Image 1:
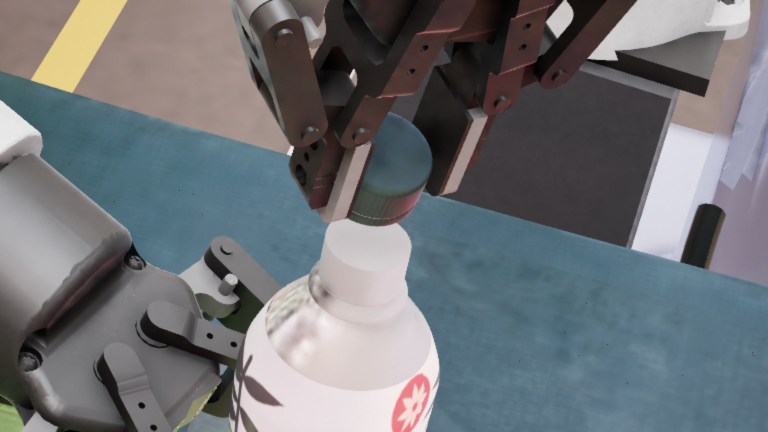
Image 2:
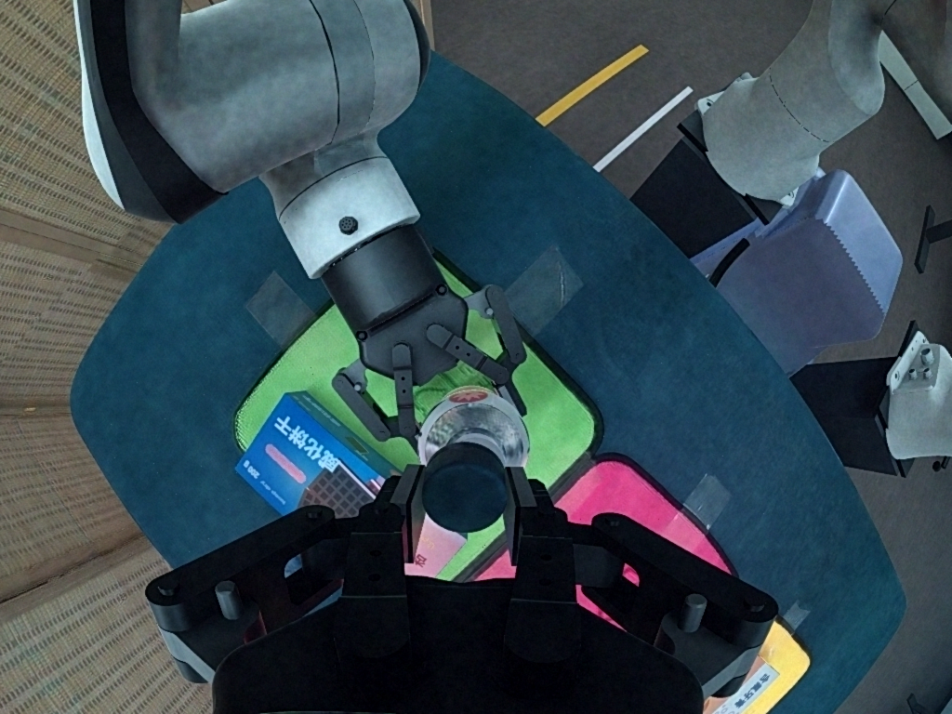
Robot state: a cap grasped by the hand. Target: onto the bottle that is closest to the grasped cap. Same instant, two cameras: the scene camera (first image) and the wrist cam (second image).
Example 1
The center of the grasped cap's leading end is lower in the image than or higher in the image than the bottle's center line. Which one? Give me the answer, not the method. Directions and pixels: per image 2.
higher
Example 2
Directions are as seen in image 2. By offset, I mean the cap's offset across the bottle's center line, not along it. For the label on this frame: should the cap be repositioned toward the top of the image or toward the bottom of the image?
Bottom
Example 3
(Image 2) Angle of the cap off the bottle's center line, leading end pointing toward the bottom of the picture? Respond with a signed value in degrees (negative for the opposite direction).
-18
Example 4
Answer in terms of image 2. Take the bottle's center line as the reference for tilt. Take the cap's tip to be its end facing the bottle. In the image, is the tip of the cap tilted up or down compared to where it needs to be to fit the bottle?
up
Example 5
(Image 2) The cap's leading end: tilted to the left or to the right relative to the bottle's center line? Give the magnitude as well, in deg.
right, 1 degree
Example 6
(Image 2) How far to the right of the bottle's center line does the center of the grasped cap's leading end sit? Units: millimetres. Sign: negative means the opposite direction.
-4.5
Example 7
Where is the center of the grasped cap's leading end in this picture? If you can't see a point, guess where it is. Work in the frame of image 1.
(367, 182)
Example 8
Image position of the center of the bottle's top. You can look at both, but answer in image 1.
(368, 240)
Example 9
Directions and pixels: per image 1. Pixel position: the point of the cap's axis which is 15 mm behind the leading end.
(382, 155)
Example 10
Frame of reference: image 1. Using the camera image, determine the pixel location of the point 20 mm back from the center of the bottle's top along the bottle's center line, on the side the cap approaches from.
(379, 191)
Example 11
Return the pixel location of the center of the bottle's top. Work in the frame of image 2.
(475, 466)
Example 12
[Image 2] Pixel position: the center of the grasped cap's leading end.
(465, 477)
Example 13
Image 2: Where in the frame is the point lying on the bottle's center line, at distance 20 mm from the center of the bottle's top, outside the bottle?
(476, 476)
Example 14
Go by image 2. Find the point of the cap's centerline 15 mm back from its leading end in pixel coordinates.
(464, 497)
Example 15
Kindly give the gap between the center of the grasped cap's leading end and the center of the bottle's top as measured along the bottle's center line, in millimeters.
24.4 mm
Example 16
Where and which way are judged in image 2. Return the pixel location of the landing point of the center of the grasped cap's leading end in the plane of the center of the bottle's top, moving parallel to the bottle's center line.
(465, 465)
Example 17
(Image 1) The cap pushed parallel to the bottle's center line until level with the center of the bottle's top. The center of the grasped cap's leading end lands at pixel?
(355, 242)
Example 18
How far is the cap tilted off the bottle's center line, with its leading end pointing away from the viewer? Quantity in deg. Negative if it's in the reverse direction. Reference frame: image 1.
14
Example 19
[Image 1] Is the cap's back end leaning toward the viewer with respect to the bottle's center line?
yes
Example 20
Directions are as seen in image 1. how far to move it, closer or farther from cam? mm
farther, 2.3 mm
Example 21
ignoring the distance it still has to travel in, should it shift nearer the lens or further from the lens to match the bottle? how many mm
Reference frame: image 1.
further from the lens, 2.3 mm
